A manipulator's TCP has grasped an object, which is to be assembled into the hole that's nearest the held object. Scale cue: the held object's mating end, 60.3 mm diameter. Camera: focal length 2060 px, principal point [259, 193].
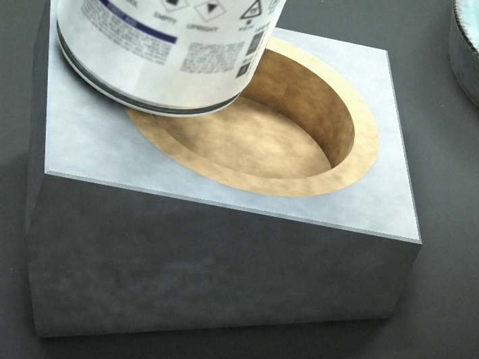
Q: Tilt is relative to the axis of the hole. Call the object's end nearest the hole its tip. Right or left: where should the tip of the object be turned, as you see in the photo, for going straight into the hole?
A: right

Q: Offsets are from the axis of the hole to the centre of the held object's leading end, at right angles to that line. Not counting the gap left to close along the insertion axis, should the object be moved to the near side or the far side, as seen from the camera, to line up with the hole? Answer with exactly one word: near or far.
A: near

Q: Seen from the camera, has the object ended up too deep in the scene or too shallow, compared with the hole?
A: Too deep

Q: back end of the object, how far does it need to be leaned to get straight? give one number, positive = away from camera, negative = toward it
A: +4°

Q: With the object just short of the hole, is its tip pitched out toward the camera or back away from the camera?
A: Back away from the camera

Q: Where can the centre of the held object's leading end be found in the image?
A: [152, 48]

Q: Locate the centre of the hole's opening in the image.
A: [249, 106]

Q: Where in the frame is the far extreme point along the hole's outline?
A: [266, 48]

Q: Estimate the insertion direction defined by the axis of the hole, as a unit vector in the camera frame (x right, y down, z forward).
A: [-0.28, 0.75, 0.60]

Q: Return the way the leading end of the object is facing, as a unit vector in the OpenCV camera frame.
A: [-0.32, 0.68, 0.65]

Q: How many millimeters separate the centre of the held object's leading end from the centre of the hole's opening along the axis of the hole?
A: 3 mm

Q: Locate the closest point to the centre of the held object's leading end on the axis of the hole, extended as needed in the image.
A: [252, 98]

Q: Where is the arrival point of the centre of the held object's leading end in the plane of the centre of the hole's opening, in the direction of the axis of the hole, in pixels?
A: [149, 56]

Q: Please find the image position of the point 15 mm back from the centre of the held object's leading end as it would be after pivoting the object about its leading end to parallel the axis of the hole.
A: [165, 7]
